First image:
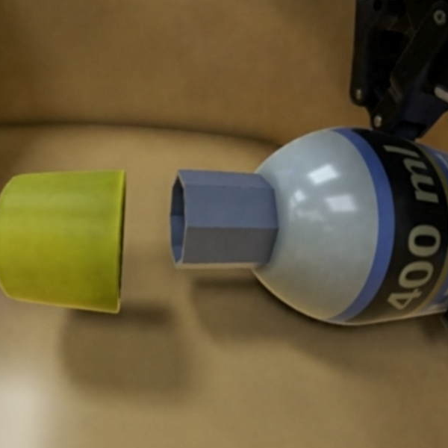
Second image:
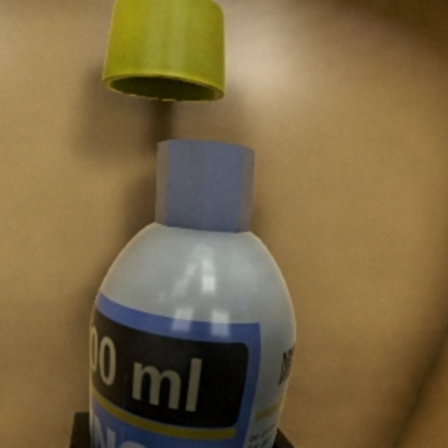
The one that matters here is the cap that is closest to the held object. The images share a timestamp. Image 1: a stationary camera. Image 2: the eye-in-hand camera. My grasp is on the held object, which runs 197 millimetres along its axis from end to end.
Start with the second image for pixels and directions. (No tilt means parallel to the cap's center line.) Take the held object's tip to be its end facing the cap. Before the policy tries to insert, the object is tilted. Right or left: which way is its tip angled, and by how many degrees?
Left, 4 degrees
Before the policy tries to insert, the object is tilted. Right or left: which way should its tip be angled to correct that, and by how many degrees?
Right, 4 degrees
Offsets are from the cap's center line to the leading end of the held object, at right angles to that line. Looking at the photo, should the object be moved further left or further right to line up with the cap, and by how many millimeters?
Further left, 13 mm
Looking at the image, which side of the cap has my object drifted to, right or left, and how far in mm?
Right, 13 mm
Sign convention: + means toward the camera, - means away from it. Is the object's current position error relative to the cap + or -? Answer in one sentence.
The error is -.
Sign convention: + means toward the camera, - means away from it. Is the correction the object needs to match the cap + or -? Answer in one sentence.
The correction is +.
